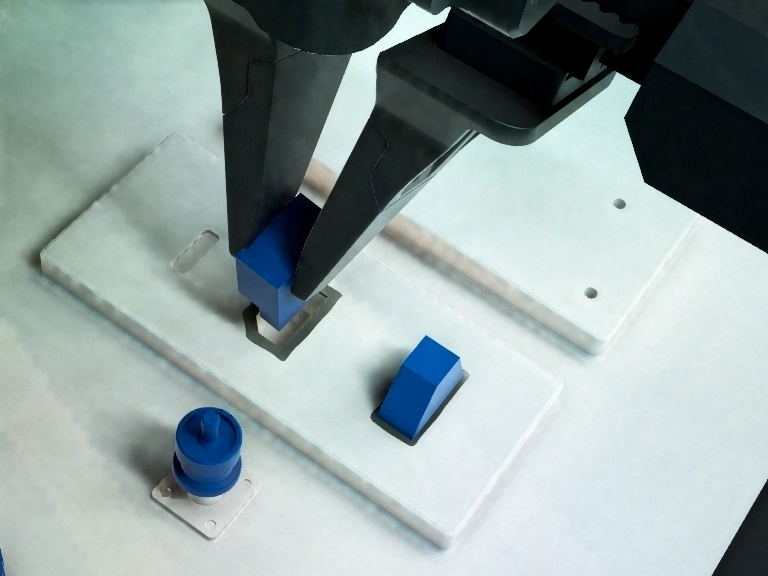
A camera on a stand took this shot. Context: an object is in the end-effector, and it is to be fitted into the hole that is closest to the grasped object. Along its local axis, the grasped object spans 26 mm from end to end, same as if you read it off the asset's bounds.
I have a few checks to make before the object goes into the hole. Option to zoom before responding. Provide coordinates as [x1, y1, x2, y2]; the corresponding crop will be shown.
[190, 140, 420, 370]
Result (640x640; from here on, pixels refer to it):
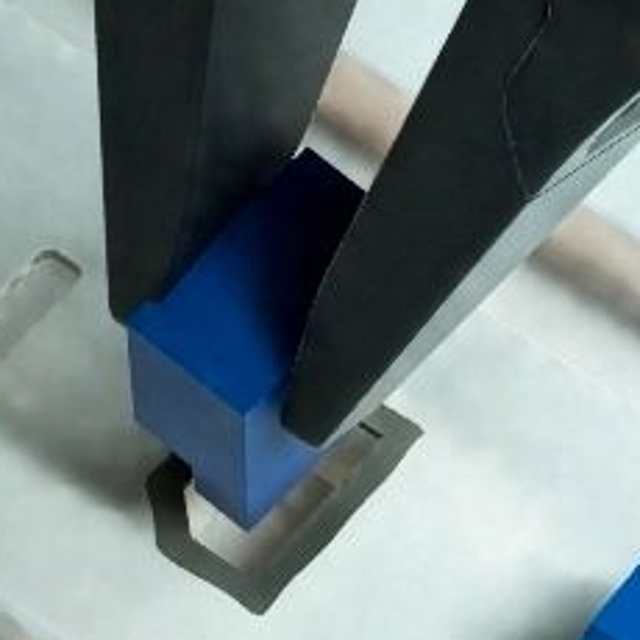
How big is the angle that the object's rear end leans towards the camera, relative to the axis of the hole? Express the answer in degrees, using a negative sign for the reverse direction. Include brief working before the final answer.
If it were straight, the object would be seen about 34° from end-on
It's seen about 27° from end-on
Its rear end leans 34 - 27 = 7° towards the camera, so its bottom points away from the camera
Final answer: 7
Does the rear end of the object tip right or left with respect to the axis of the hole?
left
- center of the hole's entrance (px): [271, 475]
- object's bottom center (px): [278, 437]
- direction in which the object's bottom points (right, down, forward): [-0.06, 0.46, 0.89]
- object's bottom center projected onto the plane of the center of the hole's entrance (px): [272, 479]
